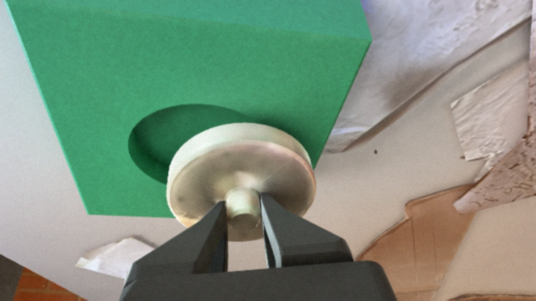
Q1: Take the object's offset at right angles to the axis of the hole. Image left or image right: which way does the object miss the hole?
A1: Image right
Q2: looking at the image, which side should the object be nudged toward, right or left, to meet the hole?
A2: left
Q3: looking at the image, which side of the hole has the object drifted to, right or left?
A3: right
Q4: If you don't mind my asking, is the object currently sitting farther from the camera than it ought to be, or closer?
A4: farther
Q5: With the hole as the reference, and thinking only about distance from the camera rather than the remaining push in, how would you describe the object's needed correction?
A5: Closer to the camera
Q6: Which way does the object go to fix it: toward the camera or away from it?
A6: Toward the camera, 4.3 mm.
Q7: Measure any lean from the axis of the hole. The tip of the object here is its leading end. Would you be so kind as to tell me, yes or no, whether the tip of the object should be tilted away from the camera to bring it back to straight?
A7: No
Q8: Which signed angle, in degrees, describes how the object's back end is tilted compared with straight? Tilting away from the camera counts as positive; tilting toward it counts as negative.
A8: -11.2°
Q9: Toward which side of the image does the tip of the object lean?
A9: Left
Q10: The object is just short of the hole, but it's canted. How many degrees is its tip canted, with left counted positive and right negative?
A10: +2.2°
